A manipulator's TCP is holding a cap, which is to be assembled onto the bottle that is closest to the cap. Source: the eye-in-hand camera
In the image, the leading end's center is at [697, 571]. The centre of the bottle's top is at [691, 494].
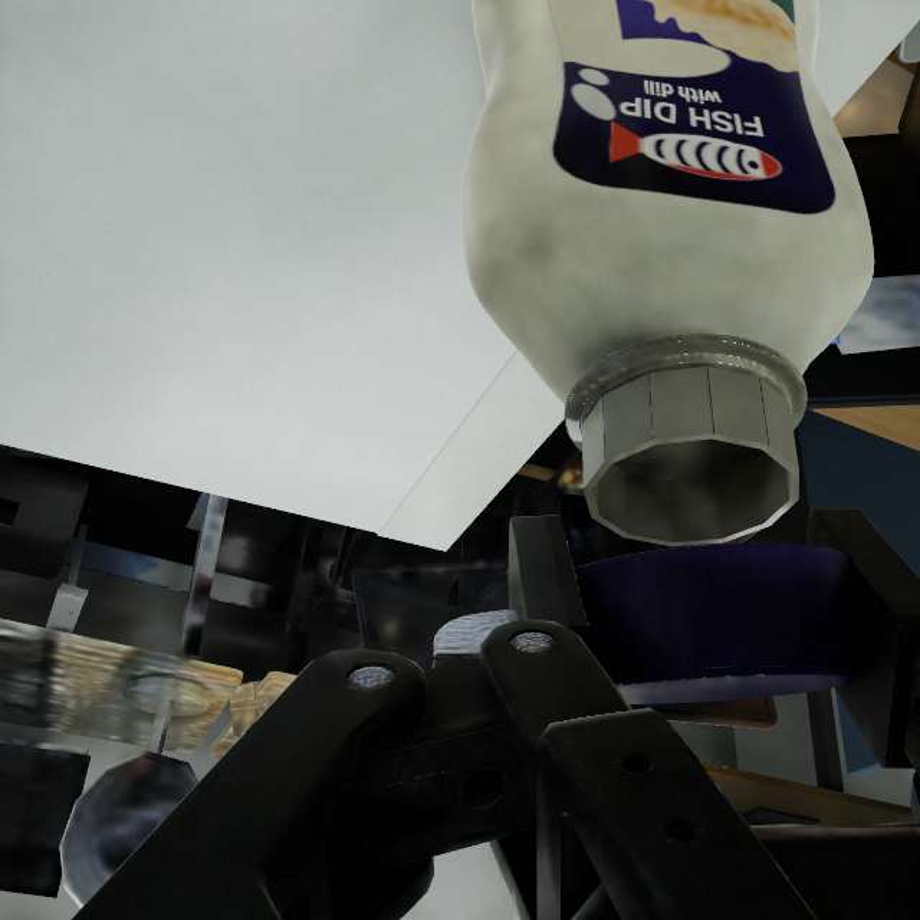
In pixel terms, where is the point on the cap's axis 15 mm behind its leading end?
[707, 677]
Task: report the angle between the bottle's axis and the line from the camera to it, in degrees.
59 degrees
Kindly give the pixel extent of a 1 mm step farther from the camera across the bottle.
3.1
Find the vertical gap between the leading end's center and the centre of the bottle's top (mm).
21 mm
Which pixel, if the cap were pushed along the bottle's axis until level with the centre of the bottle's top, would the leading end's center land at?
[686, 447]
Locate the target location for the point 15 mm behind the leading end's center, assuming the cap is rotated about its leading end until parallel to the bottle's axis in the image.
[705, 670]
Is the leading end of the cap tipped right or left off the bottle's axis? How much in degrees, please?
Left, 1 degree
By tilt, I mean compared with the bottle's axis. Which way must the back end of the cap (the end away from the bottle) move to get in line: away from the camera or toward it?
Toward it
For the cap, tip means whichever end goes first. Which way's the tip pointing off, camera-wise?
Toward the camera.
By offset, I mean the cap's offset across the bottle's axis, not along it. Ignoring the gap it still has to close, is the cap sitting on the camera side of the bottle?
Yes
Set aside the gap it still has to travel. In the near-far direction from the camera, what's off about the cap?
It's too near the camera.
